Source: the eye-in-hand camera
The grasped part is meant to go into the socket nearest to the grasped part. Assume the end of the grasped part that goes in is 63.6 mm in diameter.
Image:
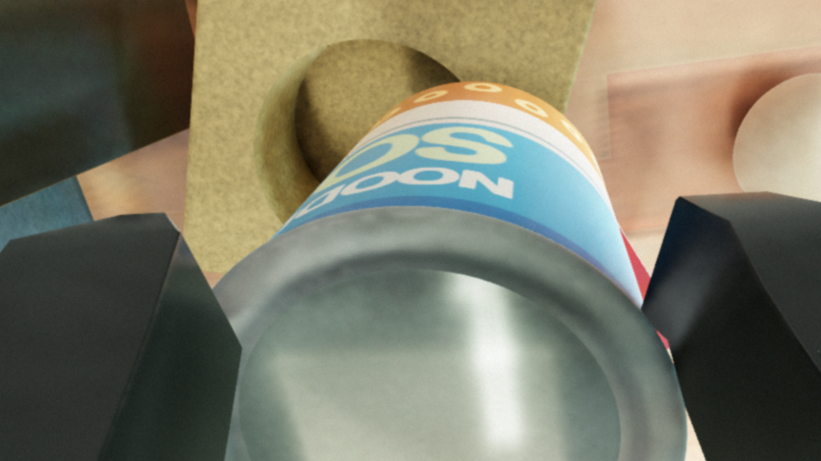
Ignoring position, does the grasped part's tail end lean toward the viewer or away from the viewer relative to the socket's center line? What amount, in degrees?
2 deg away
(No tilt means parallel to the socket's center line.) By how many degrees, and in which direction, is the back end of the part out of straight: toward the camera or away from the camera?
2°, away from the camera
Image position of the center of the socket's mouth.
(373, 162)
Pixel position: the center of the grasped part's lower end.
(474, 211)
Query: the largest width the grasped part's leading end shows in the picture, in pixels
258
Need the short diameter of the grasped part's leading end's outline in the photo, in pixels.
237
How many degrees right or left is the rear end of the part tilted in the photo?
3° left.
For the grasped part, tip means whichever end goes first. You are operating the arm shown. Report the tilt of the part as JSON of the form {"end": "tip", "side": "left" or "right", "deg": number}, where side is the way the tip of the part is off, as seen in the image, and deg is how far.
{"end": "tip", "side": "right", "deg": 3}
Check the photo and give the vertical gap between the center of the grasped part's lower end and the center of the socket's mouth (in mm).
20.2
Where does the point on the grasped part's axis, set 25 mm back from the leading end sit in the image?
(465, 255)
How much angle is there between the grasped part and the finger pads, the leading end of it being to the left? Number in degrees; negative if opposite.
-10
